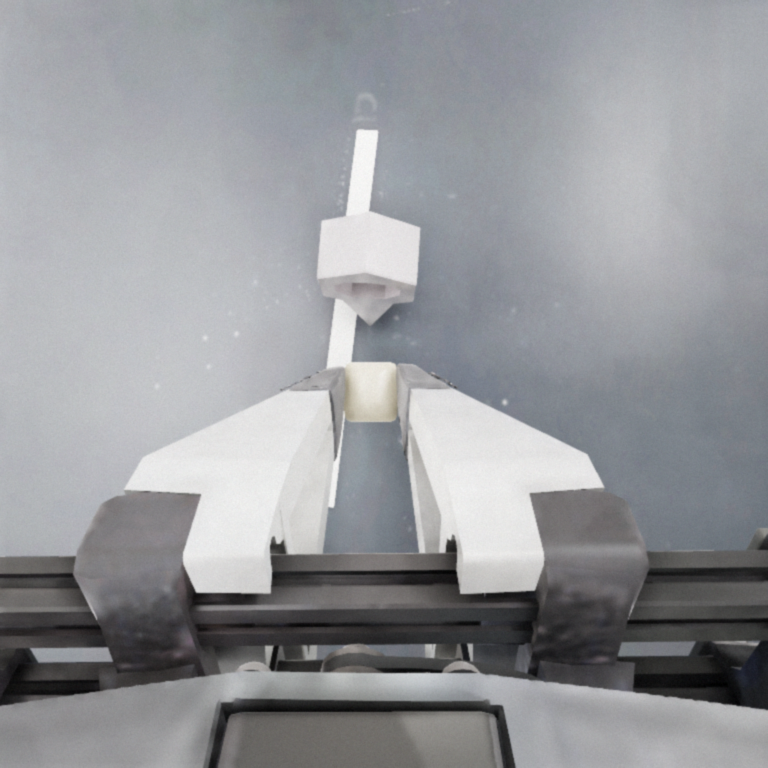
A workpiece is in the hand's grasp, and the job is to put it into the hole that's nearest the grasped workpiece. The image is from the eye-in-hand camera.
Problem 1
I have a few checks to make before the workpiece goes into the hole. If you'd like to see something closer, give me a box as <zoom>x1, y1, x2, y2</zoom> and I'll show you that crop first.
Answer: <zoom>290, 220, 510, 440</zoom>
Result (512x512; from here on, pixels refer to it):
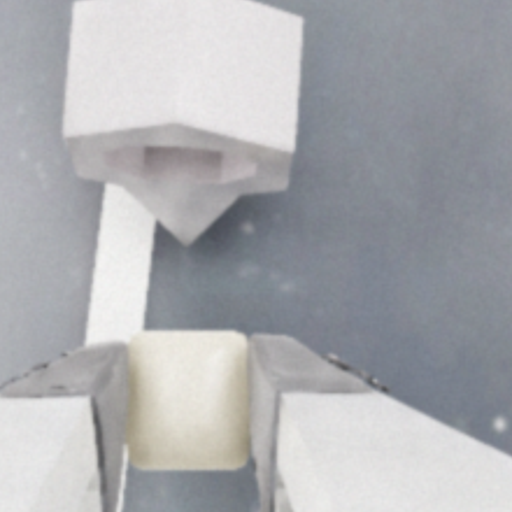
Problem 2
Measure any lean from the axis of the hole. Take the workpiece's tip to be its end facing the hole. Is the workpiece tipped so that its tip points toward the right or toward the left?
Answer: Its tip points toward the left.
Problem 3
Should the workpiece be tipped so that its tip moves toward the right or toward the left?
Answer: Its tip should move toward the right.
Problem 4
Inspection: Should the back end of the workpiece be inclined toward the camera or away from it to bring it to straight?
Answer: The back end should be inclined 3° away from the camera.
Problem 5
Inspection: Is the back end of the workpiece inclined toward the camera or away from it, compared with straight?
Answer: The back end is inclined 3° toward the camera.
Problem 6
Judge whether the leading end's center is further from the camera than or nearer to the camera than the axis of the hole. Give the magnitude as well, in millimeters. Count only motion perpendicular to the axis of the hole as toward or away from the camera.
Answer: 0.2 mm further
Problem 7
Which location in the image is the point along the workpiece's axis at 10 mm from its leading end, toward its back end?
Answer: [188, 411]
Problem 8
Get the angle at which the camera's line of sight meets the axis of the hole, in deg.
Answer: 73
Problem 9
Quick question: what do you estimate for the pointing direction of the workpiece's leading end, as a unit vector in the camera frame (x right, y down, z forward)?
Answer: [-0.01, -0.98, 0.20]
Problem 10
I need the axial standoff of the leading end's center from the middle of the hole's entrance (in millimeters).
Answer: 22.1
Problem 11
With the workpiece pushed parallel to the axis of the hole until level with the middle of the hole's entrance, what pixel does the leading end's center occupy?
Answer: [200, 167]
